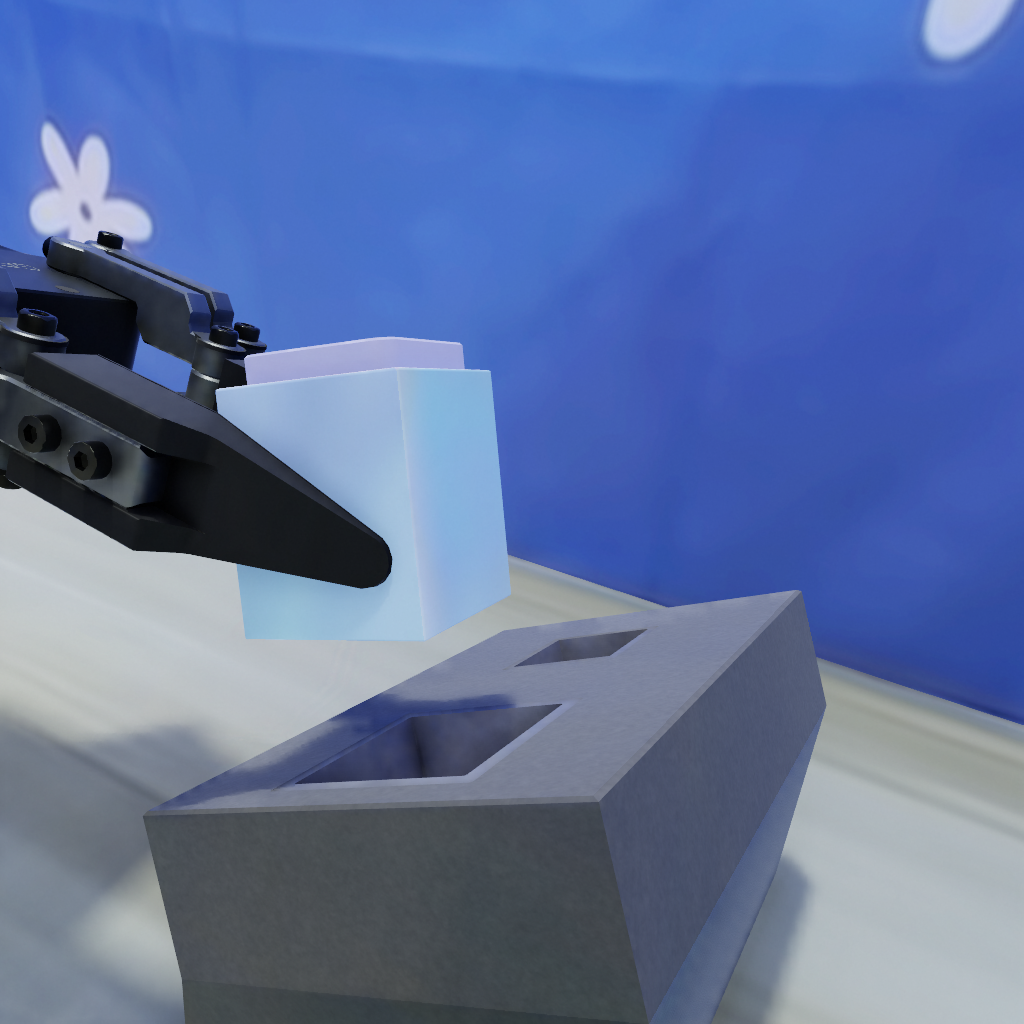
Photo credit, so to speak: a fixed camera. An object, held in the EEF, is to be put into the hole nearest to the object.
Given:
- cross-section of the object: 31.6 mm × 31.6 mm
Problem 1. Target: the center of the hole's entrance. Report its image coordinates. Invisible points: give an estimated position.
(434, 742)
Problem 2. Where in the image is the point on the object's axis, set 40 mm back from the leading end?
(359, 368)
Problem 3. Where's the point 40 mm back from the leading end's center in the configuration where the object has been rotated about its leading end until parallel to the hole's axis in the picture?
(329, 375)
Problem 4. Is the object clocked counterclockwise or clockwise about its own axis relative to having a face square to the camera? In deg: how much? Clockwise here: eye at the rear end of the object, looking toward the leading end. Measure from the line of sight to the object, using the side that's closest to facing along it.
Clockwise, 32°
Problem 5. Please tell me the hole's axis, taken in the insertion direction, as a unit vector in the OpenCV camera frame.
[0.22, 0.97, 0.03]
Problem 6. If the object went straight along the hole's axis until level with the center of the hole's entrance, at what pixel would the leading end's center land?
(416, 750)
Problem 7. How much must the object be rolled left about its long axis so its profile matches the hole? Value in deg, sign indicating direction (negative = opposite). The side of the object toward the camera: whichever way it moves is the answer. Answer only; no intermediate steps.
5
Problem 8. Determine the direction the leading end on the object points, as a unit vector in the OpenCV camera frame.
[0.09, 0.99, 0.10]
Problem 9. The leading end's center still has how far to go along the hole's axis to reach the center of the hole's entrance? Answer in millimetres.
23 mm
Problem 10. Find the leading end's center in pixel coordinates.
(385, 616)
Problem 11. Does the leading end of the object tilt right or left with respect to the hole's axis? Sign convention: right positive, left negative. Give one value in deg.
-7
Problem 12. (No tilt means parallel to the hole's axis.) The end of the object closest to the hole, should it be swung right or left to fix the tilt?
It should be swung right.
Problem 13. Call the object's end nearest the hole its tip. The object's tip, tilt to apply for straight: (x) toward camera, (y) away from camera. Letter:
x
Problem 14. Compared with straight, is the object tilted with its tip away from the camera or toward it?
It's tilted with its tip away from the camera.
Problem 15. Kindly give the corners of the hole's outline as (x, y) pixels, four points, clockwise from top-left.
(293, 784), (410, 717), (563, 703), (465, 775)
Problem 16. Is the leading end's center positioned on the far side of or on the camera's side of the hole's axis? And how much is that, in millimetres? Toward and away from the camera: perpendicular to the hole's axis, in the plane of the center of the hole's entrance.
Camera's side, 2 mm
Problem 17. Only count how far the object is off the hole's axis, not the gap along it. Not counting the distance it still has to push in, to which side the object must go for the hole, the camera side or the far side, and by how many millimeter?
To the far side, 2 mm.
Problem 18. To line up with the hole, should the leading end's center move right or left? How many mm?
Right, 3 mm
